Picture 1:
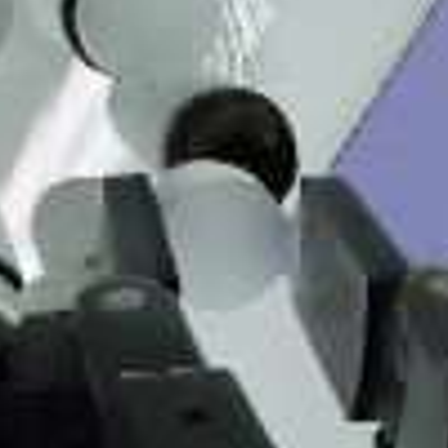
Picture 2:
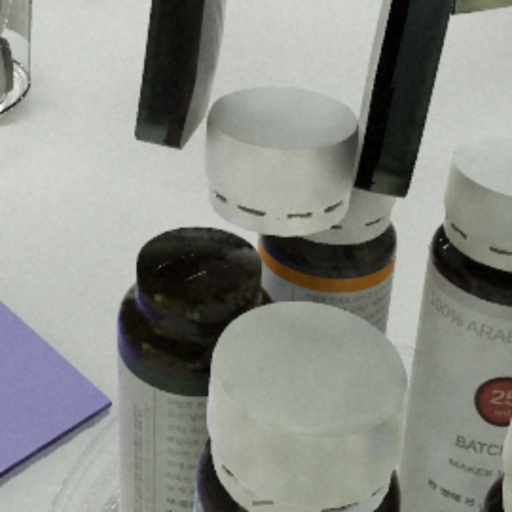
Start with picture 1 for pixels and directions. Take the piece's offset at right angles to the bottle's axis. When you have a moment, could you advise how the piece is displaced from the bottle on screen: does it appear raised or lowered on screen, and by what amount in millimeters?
Lowered, 7 mm
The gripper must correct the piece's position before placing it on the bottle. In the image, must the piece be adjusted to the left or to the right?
To the right
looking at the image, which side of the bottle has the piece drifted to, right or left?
left
